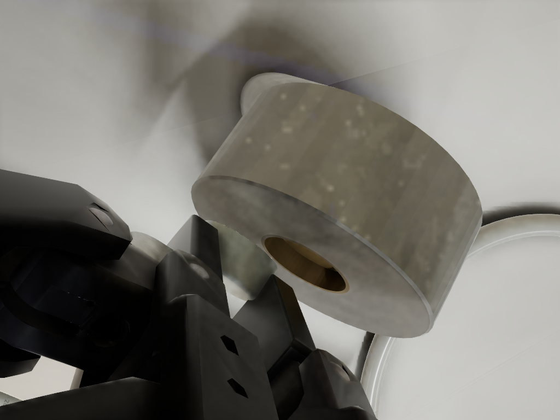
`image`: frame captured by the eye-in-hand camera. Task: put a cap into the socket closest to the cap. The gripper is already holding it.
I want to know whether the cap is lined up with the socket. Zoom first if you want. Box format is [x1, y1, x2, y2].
[60, 50, 390, 380]
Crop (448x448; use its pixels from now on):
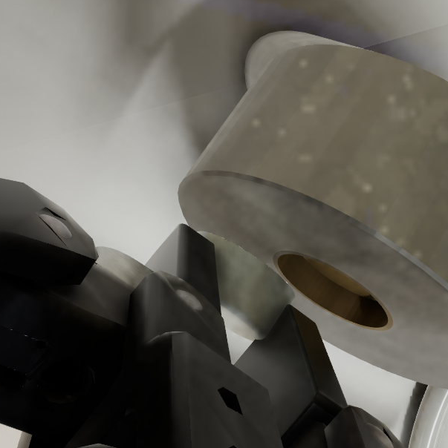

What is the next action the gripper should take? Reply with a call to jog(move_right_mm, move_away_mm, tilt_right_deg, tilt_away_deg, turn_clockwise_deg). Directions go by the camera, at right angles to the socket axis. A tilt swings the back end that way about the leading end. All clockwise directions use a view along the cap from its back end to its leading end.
jog(16.5, 7.3, 1, -3, 0)
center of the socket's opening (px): (331, 291)
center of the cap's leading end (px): (245, 266)
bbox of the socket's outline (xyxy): [277, 254, 387, 327]
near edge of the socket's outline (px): (345, 276)
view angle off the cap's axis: 77°
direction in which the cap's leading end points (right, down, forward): [0.53, -0.80, 0.30]
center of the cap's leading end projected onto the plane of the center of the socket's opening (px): (265, 235)
